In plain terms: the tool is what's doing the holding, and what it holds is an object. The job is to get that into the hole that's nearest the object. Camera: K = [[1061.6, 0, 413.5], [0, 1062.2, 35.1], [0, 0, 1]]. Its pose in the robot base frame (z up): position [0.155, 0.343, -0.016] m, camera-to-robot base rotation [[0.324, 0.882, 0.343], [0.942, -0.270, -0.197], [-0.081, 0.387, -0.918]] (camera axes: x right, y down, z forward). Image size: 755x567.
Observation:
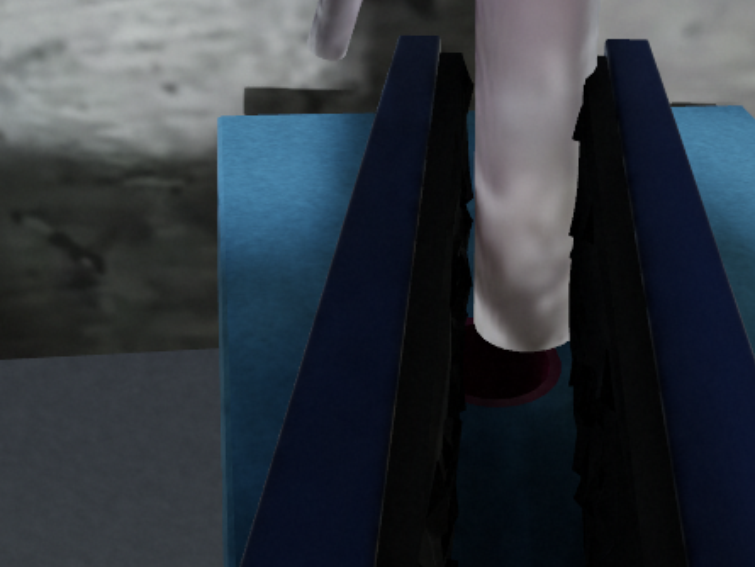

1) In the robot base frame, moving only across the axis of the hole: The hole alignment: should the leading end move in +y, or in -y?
-y

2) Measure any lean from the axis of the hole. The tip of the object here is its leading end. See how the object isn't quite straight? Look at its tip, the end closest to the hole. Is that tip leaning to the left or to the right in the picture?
Right

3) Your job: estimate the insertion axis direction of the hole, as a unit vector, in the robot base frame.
[0.92, -0.39, 0.00]

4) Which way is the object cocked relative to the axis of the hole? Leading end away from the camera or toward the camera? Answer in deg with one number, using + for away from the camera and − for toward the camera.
1.4

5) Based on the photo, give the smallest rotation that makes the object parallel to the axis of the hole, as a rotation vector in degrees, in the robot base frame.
[0, -1, -5]
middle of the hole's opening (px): [491, 360]
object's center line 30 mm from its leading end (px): [536, 30]
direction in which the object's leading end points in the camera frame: [0.02, 0.91, 0.40]
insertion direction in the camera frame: [-0.07, 0.92, 0.39]
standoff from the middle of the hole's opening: 5.4 mm
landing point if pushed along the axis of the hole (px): [521, 364]
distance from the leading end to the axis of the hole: 3.0 mm
